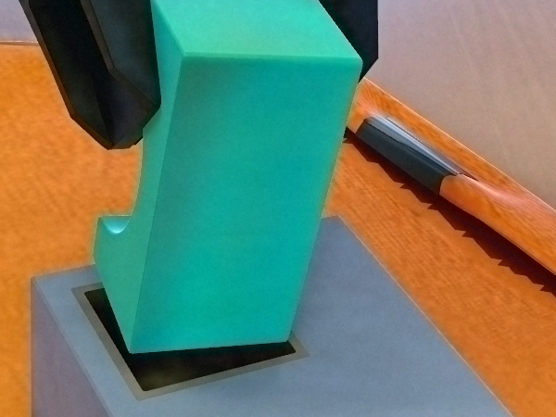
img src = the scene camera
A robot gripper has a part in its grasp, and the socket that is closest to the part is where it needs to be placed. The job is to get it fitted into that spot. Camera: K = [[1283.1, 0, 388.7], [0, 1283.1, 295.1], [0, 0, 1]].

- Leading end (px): (188, 299)
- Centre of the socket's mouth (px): (189, 322)
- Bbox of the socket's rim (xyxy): [83, 261, 297, 392]
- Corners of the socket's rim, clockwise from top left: (83, 292), (229, 261), (297, 352), (143, 392)
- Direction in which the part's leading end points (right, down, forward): [-0.25, 0.78, 0.58]
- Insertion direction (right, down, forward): [-0.17, 0.77, 0.61]
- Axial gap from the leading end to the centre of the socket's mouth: 4 mm
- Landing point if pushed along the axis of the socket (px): (186, 315)
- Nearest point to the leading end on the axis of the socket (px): (190, 306)
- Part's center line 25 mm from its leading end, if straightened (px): (198, 190)
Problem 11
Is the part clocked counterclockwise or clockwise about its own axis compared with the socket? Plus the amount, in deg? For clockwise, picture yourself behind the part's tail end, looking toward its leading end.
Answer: Clockwise, 8°
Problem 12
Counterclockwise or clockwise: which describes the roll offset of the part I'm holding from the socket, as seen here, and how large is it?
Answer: Clockwise, 8°.
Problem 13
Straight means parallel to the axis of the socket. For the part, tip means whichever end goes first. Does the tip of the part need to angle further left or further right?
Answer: Further right
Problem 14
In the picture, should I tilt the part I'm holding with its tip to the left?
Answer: No
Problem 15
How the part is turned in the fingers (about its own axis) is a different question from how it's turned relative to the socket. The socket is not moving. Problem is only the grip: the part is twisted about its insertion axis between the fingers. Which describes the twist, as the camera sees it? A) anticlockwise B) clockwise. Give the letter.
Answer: B
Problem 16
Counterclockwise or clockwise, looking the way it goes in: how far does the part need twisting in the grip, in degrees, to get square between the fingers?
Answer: counterclockwise, 6 degrees
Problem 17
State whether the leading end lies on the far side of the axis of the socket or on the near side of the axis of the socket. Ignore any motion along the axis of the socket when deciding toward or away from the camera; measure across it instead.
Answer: Far side
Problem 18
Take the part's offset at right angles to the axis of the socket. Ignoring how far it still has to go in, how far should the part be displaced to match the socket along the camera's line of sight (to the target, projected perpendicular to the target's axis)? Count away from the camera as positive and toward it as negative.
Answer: -2 mm
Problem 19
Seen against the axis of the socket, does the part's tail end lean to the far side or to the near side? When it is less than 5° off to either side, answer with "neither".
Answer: neither
